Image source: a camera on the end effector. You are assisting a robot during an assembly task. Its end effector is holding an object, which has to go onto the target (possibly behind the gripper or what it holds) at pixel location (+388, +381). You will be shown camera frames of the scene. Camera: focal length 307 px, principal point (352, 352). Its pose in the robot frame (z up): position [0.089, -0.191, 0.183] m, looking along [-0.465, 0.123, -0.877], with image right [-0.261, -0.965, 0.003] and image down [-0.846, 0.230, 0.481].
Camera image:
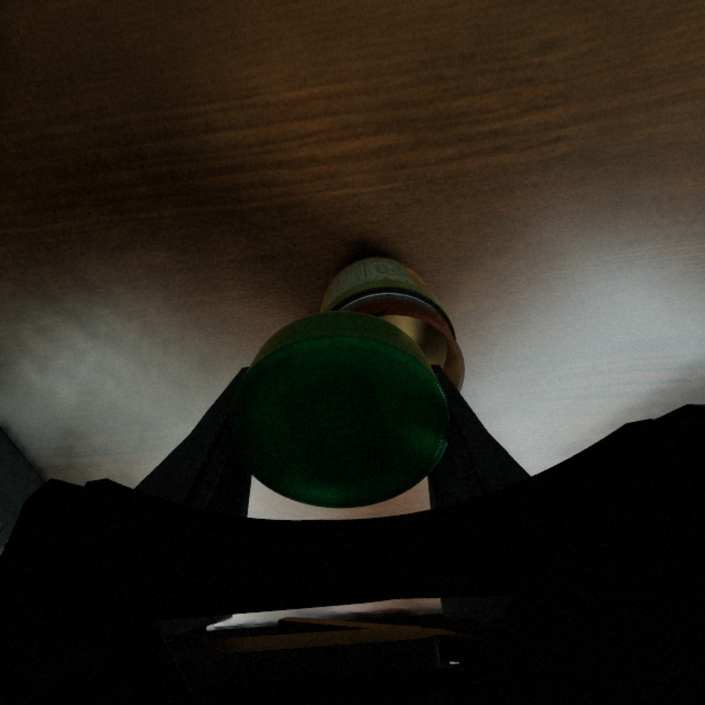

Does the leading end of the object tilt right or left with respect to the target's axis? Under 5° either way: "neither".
neither
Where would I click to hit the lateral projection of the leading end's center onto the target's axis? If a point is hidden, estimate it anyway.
(392, 398)
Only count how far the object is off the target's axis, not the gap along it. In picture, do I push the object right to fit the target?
Yes
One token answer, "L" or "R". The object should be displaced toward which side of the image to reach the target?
R
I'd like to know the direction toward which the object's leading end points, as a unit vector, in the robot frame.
[-0.02, 0.02, -1.00]
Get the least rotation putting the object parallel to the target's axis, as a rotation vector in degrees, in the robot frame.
[-1, -1, 0]
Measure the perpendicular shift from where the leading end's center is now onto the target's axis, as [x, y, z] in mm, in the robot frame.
[-5.2, -17.6, 0.0]
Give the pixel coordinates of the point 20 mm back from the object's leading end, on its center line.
(340, 436)
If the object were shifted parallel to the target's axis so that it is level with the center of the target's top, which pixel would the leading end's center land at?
(342, 380)
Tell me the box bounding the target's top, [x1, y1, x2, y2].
[313, 310, 465, 437]
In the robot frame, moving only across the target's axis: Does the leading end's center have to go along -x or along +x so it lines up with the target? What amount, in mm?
-x, 5 mm
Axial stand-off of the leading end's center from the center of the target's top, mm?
11 mm
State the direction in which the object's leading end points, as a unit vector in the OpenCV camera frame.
[-0.01, -0.46, 0.89]
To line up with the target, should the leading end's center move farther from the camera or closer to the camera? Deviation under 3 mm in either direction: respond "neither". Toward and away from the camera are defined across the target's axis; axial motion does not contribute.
neither
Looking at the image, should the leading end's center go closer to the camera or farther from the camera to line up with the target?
farther
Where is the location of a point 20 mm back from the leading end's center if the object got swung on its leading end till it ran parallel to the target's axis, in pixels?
(339, 438)
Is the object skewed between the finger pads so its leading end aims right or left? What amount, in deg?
0°
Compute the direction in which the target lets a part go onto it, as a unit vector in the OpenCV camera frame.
[0.00, -0.48, 0.88]
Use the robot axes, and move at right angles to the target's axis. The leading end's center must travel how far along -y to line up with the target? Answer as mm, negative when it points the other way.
18
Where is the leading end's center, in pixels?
(341, 397)
